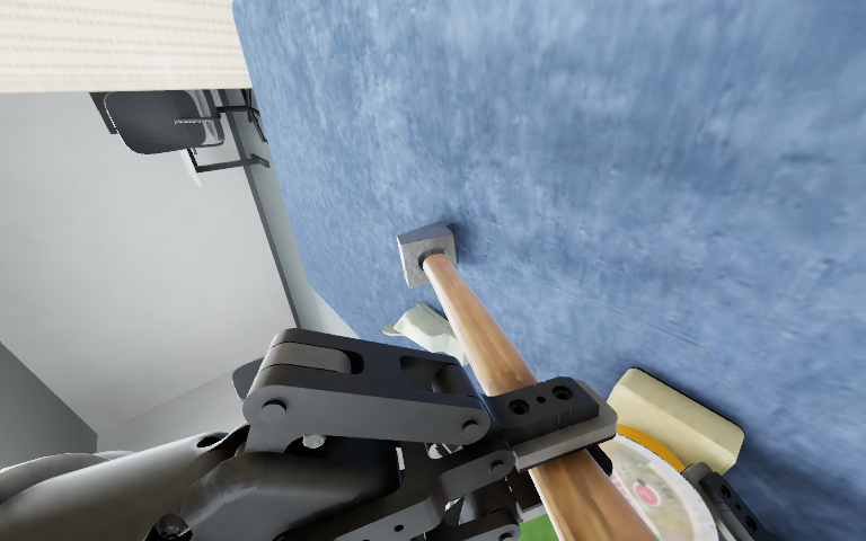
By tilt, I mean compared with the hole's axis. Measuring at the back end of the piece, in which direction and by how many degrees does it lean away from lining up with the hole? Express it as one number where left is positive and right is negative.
+2°

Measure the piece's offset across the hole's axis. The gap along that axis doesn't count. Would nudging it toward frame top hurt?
Yes
